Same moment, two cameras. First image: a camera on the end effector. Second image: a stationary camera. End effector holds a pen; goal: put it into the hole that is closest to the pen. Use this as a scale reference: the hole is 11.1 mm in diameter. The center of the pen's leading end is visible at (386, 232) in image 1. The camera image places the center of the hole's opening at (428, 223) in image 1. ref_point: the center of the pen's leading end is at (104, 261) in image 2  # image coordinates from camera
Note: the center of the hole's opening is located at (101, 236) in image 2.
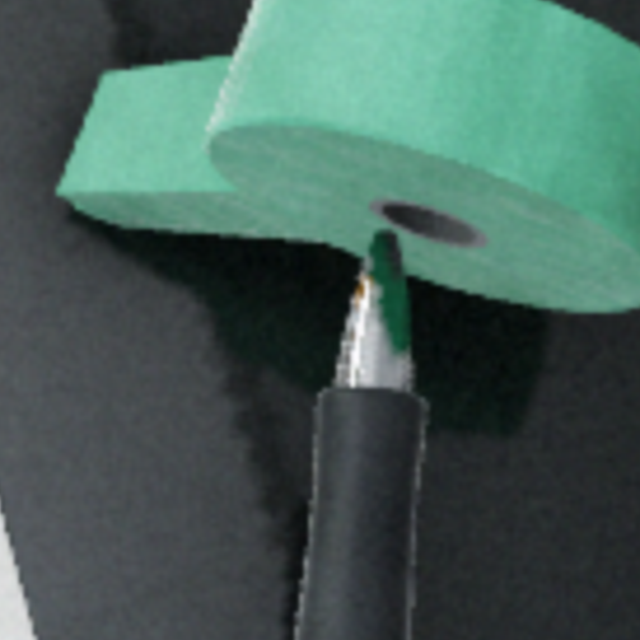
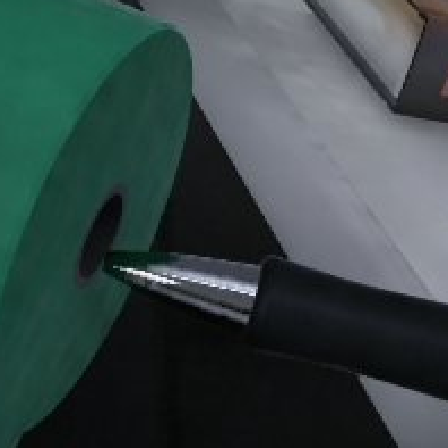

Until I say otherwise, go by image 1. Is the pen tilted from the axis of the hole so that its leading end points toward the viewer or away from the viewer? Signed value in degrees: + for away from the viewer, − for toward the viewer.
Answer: 1
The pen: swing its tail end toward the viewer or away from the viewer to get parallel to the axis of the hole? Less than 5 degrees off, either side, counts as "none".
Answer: none
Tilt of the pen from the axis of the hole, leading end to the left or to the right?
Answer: left
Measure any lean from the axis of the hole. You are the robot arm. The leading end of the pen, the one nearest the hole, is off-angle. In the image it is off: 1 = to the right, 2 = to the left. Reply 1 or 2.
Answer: 2
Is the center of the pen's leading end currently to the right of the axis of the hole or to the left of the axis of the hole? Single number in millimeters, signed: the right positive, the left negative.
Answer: -4.1
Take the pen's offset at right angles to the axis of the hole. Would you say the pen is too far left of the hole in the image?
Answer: Yes
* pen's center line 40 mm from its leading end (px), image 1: (355, 609)
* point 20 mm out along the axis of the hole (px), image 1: (373, 396)
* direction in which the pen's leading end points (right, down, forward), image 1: [0.09, -0.93, 0.36]
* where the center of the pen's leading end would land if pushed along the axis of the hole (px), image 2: (86, 253)
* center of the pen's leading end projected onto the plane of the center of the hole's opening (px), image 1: (393, 213)
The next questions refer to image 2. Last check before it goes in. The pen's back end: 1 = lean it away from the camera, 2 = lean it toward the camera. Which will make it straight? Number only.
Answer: 2
